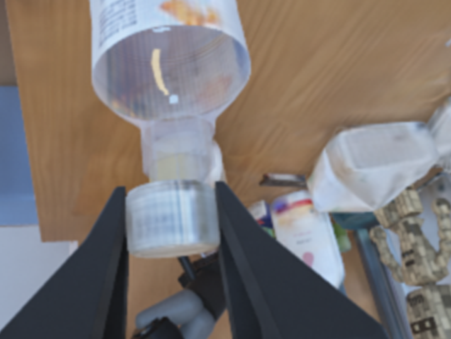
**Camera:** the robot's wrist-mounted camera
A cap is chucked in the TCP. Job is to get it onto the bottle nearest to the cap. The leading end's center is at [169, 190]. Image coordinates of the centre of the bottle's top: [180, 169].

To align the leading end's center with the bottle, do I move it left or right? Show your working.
Leading end at [169, 190], bottle at [180, 169]
Gap along the axis ≈ 6.6 mm
Pushed straight on, it lands at [167, 171]
Its miss has a component of 12.8 px left
Scale that way ≈ 3.03 px/mm
Offset = 12.8 / 3.03 = 4.2 mm
So: Right

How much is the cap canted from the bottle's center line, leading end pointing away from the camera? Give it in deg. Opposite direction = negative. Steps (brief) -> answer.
Leading end at [169, 190]
10 mm back along its center line: [172, 221]
If it were straight, that would be at [172, 219]
The difference has a component of 1.9 px away from the camera
At about 1.15 px/mm, that's 1.9 / 1.15 = 1.7 mm
Its tail end leans asin(1.7 / 10) = 10° that way, so its leading end points toward the camera
So: -10

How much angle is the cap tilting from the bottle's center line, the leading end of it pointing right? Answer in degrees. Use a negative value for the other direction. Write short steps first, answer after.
Leading end at [169, 190]
10 mm back along its center line: [172, 221]
If it were straight, that would be at [172, 219]
The difference has a component of 0.6 px left
At about 3.18 px/mm, that's 0.6 / 3.18 = 0.2 mm
Its tail end leans asin(0.2 / 10) = 1° that way, so its leading end points right
So: +1

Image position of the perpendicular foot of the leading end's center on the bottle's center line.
[182, 188]
